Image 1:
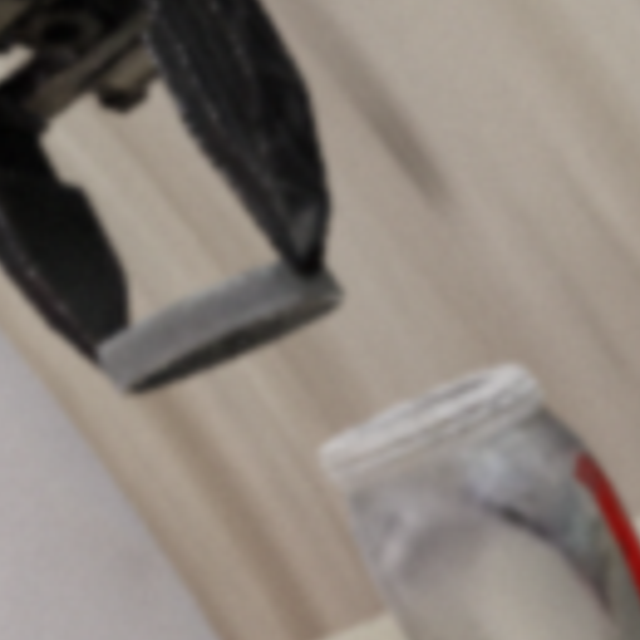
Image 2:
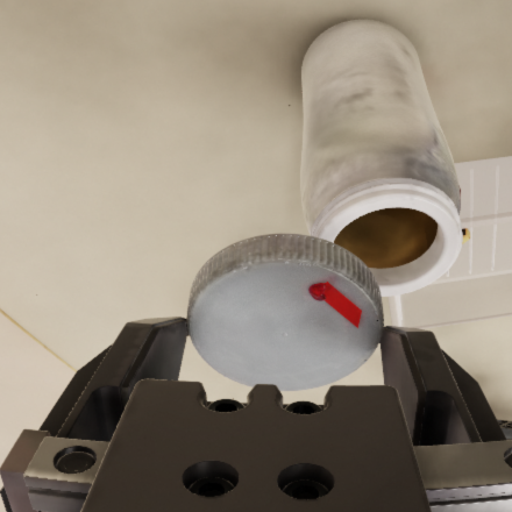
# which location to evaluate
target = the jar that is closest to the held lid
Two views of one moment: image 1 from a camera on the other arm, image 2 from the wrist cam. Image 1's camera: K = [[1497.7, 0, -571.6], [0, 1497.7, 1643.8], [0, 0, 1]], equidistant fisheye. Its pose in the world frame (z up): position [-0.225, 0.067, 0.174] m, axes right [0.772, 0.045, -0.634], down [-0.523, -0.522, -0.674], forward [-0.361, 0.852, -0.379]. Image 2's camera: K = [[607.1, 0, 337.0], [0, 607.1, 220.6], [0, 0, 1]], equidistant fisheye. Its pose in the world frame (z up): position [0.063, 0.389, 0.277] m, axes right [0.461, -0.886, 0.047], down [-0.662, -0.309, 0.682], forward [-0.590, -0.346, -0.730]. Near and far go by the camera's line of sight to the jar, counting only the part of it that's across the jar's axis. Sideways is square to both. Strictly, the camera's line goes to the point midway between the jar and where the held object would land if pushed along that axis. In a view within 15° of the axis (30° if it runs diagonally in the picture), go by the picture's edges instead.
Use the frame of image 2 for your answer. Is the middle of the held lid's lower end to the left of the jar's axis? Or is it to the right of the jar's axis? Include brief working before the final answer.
Leading end at [285, 308], jar at [388, 250]
Gap along the axis ≈ 23.5 mm
Pushed straight on, it lands at [286, 244]
Its miss has a component of 101.5 px to the left
Scale that way ≈ 3.43 px/mm
Offset = 101.5 / 3.43 = 29.6 mm
Answer: left
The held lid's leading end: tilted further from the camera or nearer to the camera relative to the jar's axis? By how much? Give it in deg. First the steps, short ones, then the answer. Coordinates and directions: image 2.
If it were straight, the held lid would be seen about 51° from end-on
It's seen about 45° from end-on
Its back end leans 51 - 45 = 6° nearer to the camera, so its leading end points further from the camera
Answer: further, 6 deg
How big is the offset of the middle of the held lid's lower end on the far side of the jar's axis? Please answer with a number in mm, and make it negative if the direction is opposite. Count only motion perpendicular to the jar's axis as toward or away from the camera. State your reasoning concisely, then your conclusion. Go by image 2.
Image 2: leading end at [285, 308], jar at [388, 250]
Image 1: leading end at [233, 346], jar at [417, 405]
Let g be the gap along the axis, d the offset away from image 2's camera, and s the offset to the right in image 2
s ≈ -29.6 mm
In image 2 it looks 11.0 mm out along the axis: 0.72 g + 0.68 d + 0.08 s = 11.0
In image 1 it looks 24.6 mm out along the axis: 1.0 g - 0.07 d - 0.03 s = 24.6
Solving: g = 23.4 mm, d = -5.1 mm
Answer: -5.1
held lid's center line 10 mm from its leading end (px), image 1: [205, 301]
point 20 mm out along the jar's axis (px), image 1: [354, 308]
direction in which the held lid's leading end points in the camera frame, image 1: [0.55, 0.75, 0.38]
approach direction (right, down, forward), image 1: [0.63, 0.67, 0.38]
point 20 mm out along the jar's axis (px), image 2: [395, 303]
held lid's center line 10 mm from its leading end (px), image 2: [285, 336]
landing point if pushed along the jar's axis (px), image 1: [304, 450]
